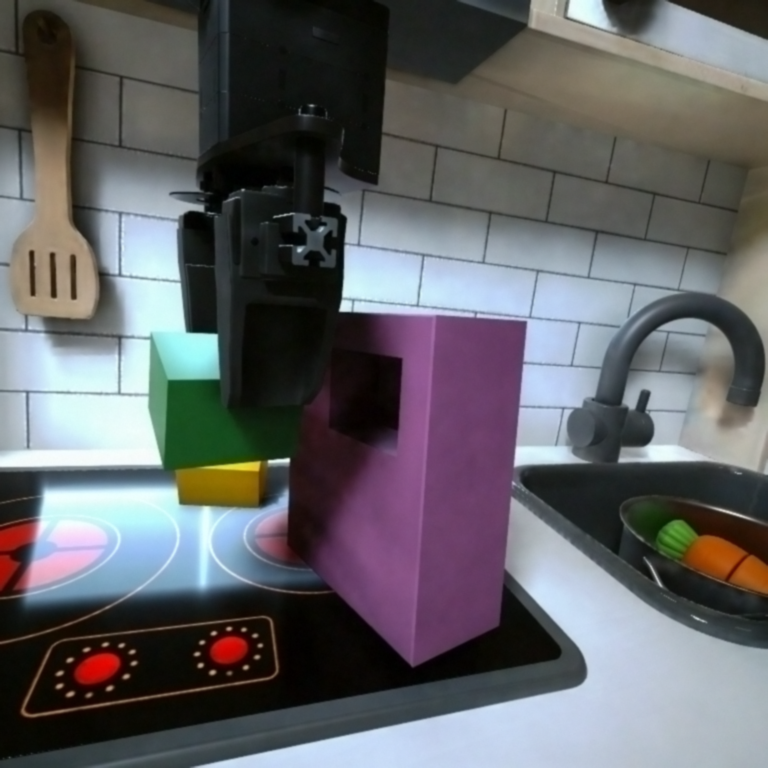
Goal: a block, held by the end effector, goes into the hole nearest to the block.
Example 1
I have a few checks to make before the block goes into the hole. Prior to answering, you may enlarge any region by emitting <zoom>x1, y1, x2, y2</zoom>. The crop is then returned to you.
<zoom>50, 220, 460, 630</zoom>
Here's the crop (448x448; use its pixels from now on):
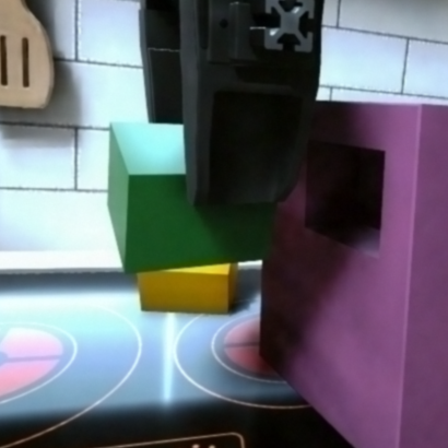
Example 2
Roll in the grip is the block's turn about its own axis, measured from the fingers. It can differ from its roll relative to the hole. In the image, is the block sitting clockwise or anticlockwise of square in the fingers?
clockwise
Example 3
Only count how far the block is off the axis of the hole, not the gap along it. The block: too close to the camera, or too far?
Too far
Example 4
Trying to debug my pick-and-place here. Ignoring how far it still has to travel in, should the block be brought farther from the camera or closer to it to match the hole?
Closer
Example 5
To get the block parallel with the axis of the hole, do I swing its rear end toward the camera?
yes
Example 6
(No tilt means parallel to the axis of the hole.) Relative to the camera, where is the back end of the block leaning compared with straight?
Away from the camera
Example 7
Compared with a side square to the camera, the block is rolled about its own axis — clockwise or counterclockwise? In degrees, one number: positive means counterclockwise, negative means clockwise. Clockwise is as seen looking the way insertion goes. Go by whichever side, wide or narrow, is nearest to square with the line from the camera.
-25
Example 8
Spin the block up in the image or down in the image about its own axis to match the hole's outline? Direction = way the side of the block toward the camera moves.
up
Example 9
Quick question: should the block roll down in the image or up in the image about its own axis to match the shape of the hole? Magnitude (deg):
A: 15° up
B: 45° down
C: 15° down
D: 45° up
A
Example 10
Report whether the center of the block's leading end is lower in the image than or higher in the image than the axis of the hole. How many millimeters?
3 mm higher
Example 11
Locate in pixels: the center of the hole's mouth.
(340, 193)
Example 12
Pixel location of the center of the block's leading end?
(252, 188)
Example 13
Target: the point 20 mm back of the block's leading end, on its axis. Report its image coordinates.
(182, 190)
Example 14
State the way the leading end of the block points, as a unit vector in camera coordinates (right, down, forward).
[0.85, -0.01, 0.53]
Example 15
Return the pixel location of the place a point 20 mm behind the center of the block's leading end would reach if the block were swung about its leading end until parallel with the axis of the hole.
(183, 191)
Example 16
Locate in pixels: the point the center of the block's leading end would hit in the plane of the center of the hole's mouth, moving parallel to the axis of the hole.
(324, 185)
